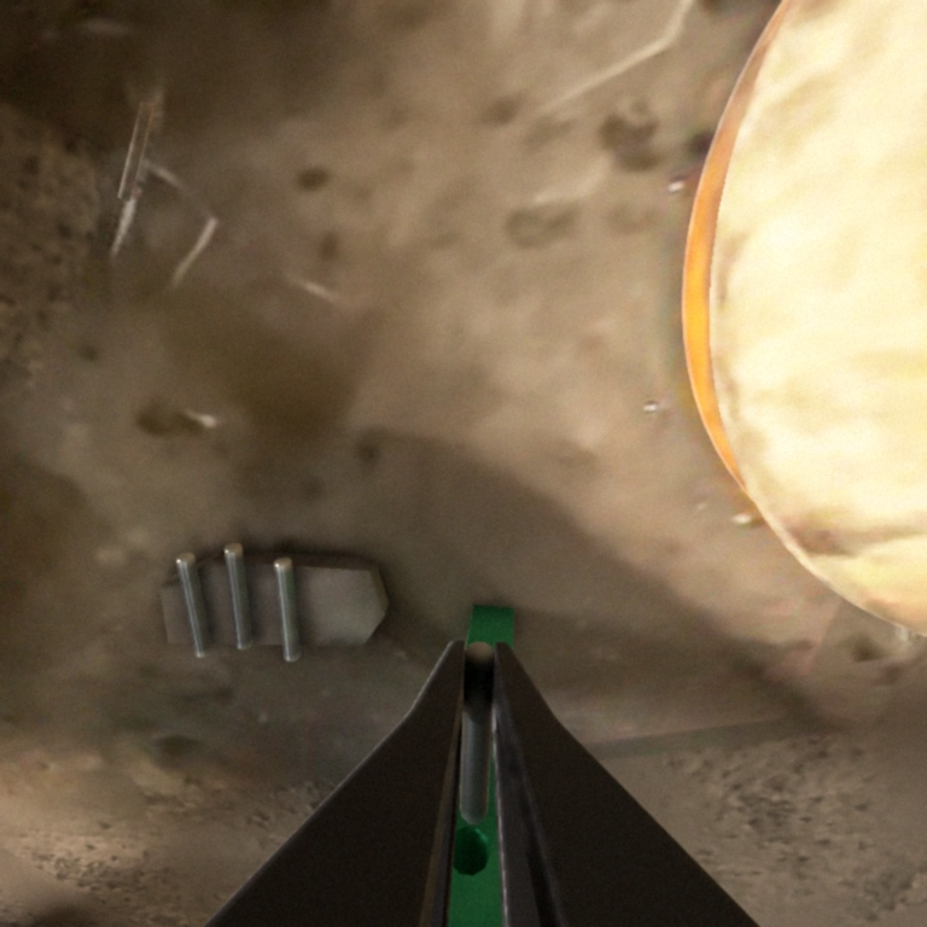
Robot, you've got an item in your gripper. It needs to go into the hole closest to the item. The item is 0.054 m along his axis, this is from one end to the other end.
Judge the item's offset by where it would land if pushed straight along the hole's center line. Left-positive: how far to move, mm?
0.9 mm
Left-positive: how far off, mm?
-0.9 mm
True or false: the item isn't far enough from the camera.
False
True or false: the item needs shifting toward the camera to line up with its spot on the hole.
True
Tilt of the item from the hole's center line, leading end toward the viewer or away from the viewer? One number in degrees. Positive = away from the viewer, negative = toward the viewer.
1
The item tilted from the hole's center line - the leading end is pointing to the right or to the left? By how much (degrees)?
0°
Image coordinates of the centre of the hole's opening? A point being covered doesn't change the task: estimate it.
[468, 850]
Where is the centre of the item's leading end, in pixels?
[473, 813]
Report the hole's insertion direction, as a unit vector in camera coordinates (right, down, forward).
[-0.03, 0.95, 0.32]
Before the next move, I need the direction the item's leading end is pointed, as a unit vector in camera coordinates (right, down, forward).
[-0.02, 0.94, 0.34]
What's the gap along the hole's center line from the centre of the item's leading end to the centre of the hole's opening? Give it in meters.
0.0095 m
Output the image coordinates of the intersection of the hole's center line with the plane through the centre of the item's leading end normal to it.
[469, 825]
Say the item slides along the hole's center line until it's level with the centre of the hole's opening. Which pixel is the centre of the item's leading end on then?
[472, 837]
